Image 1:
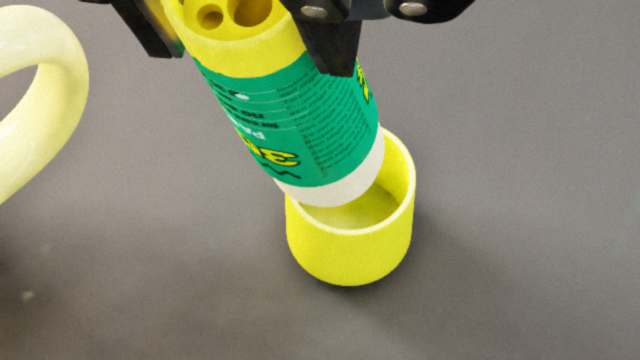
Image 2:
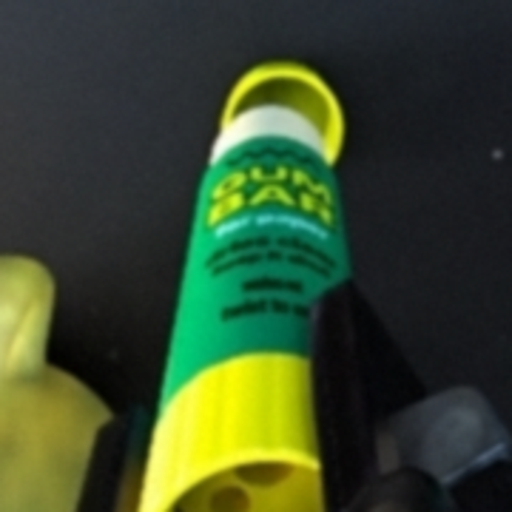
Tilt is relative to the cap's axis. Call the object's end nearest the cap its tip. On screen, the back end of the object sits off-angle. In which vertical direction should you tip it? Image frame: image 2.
Up
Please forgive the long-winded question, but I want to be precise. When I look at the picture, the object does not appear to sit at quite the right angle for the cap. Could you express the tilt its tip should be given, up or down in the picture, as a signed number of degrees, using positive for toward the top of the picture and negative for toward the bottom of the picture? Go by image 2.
-14°
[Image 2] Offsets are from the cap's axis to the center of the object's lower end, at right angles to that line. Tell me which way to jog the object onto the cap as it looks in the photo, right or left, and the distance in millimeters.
Right, 3.1 millimeters
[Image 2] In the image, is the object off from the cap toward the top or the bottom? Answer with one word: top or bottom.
bottom
